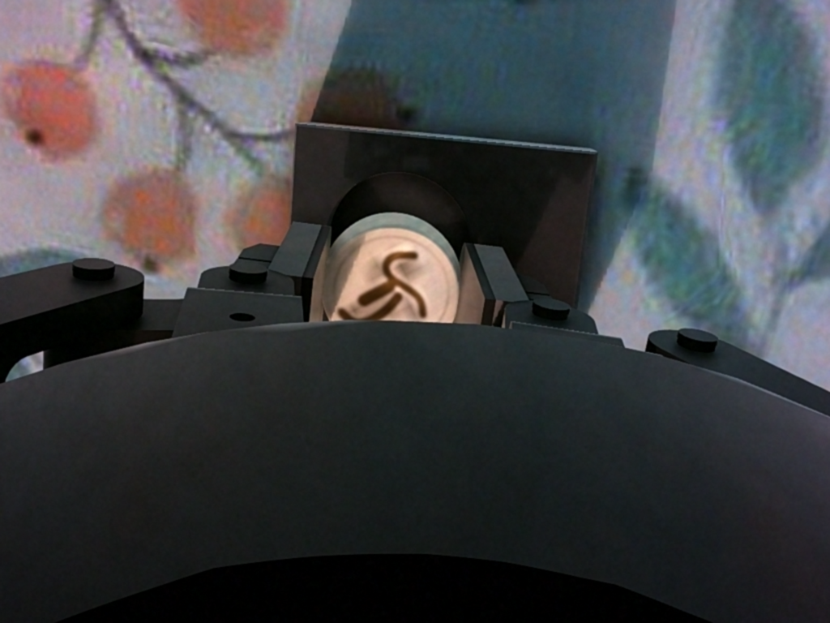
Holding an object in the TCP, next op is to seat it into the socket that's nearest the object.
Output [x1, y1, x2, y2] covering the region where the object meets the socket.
[240, 110, 620, 490]
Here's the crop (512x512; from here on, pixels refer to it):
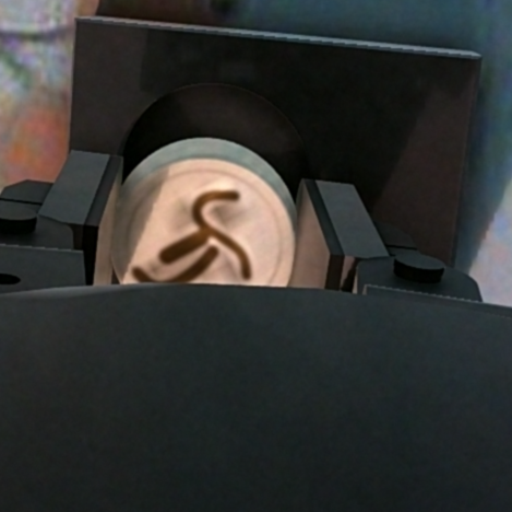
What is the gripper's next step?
Tilt the object's tail end 6° to the left and 5° toward the top of the picture, pivoting on its leading end. Move the object 5 mm toward the top of the picture. Then guide it straight in.
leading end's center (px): (204, 224)
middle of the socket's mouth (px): (211, 183)
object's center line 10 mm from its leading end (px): (204, 245)
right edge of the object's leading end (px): (293, 223)
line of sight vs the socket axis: 10°
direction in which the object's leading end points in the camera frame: [-0.02, -0.30, 0.95]
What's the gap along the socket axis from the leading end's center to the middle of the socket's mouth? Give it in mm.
Hard to tell when looking along the axis: about 0 to 9 mm. A look from the side would help.
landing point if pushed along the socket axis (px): (207, 219)
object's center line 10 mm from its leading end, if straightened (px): (195, 239)
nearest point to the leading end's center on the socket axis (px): (208, 188)
